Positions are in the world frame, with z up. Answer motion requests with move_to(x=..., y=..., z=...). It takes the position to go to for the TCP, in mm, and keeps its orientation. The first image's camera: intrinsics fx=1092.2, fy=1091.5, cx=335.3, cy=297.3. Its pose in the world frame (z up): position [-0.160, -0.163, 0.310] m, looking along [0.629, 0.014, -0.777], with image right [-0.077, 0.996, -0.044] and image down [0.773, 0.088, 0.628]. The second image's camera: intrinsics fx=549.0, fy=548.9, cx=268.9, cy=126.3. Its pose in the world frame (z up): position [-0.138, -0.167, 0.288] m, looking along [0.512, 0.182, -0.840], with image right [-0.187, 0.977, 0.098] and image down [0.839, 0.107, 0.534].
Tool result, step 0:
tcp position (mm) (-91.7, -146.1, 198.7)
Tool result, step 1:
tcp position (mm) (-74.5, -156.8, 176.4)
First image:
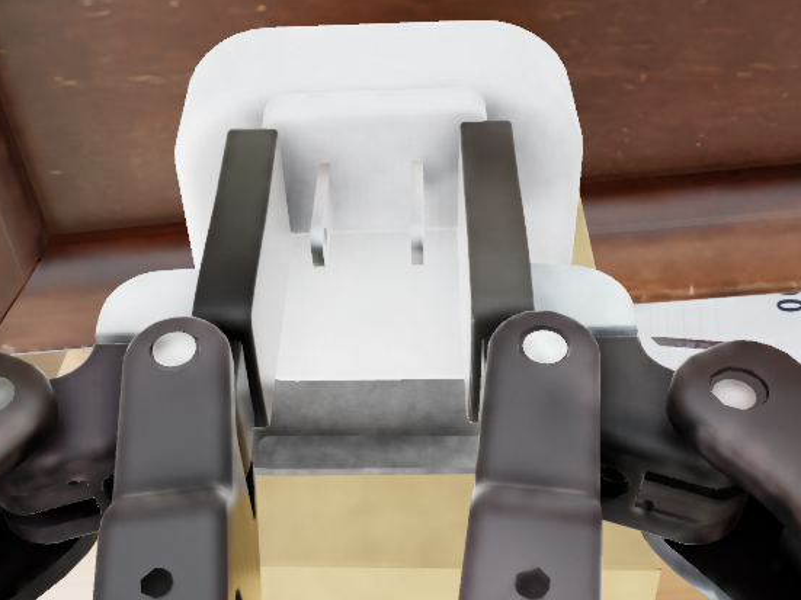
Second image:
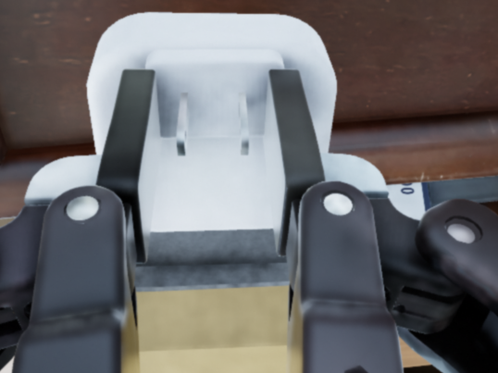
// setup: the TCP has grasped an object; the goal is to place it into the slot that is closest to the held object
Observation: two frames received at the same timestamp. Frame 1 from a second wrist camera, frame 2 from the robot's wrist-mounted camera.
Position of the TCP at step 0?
(-91.7, -146.1, 198.7)
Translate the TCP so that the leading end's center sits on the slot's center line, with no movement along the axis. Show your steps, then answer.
Now at (-74.5, -156.8, 176.4)
Move by (-0.3, 2.1, -12.0)
x: -74.5 - 0.3 = -74.8
y: -156.8 + 2.1 = -154.7
z: 176.4 - 12.0 = 164.4
Final answer: move_to(x=-74.8, y=-154.7, z=164.4)
